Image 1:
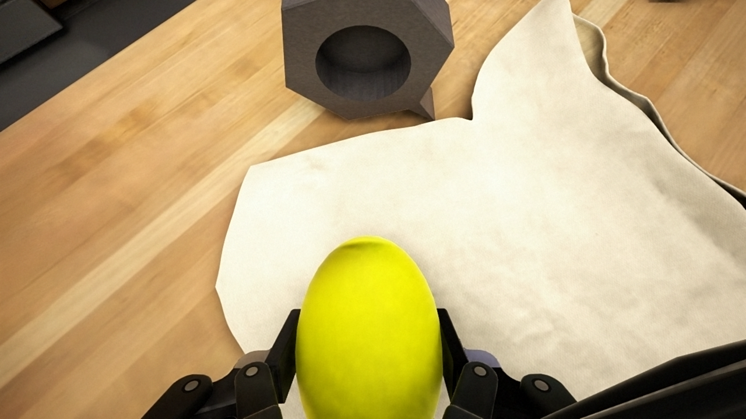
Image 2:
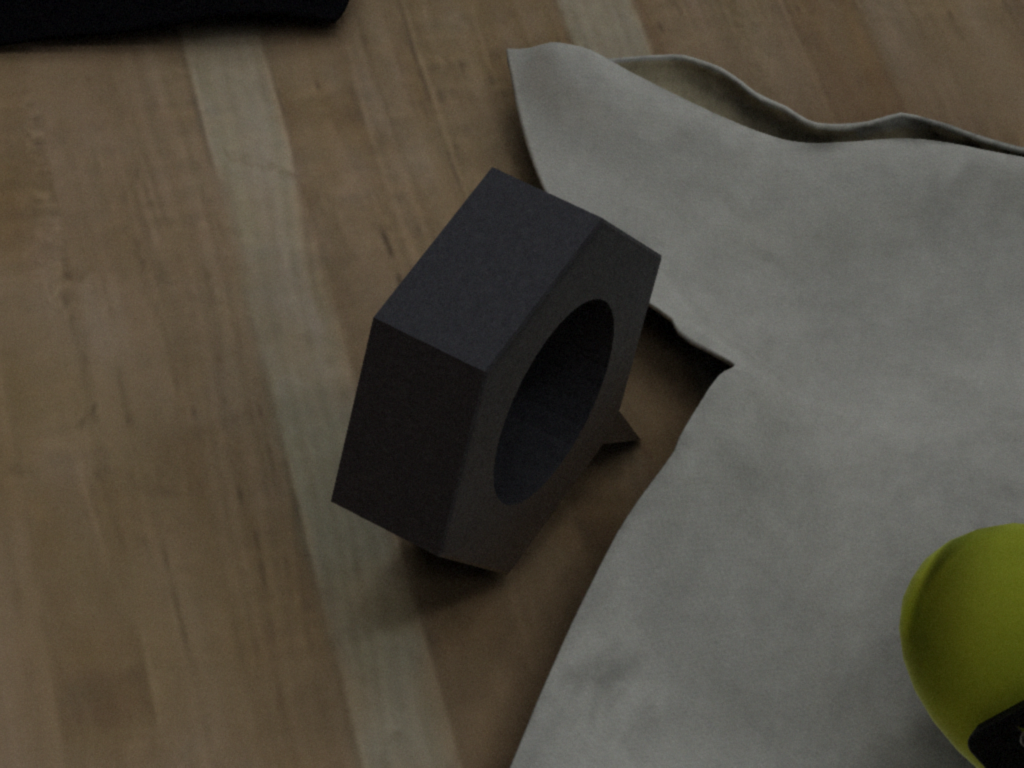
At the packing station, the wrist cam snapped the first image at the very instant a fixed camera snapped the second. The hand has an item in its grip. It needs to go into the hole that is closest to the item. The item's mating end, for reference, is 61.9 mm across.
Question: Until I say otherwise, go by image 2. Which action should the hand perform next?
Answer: Tilt the item's rear end 4 degrees up in the image and 4 degrees towards the camera, pivoting on its leading end. Then guide it straight in.
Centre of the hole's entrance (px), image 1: (363, 69)
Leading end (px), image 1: (366, 235)
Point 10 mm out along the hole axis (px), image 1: (363, 81)
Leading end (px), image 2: (912, 577)
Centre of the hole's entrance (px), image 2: (554, 402)
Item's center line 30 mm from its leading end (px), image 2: (1011, 634)
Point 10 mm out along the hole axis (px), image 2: (585, 417)
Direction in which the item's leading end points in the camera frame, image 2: [-0.83, -0.48, 0.27]
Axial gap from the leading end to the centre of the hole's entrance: 112.2 mm
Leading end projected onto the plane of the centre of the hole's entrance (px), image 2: (554, 402)
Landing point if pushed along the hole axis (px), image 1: (363, 69)

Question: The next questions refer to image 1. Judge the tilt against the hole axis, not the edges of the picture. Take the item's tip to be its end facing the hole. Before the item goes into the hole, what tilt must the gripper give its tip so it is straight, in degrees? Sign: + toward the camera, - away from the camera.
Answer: -6°

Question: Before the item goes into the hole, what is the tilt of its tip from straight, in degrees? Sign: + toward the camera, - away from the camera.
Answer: +6°
